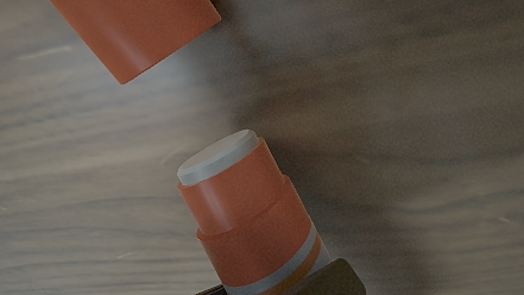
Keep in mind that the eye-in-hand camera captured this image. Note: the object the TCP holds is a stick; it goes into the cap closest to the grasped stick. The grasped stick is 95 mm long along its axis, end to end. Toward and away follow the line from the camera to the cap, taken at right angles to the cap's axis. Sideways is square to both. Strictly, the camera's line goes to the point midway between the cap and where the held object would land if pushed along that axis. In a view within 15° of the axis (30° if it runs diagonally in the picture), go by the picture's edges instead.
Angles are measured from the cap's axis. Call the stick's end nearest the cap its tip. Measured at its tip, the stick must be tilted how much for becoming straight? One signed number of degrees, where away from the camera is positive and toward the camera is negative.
-11°

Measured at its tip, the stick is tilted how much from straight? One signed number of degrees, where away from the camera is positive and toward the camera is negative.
+11°

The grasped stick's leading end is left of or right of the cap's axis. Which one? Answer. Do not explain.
Left

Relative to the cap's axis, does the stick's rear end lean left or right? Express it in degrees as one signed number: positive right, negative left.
-10

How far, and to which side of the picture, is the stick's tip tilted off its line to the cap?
10° to the right
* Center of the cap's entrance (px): [174, 50]
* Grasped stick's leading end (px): [215, 148]
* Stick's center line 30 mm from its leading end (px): [269, 251]
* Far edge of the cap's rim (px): [171, 51]
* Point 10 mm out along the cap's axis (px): [201, 85]
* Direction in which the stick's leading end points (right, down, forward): [-0.45, -0.89, -0.06]
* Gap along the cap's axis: 25 mm
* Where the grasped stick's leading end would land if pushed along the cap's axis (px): [149, 67]
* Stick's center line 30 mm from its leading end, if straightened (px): [279, 227]
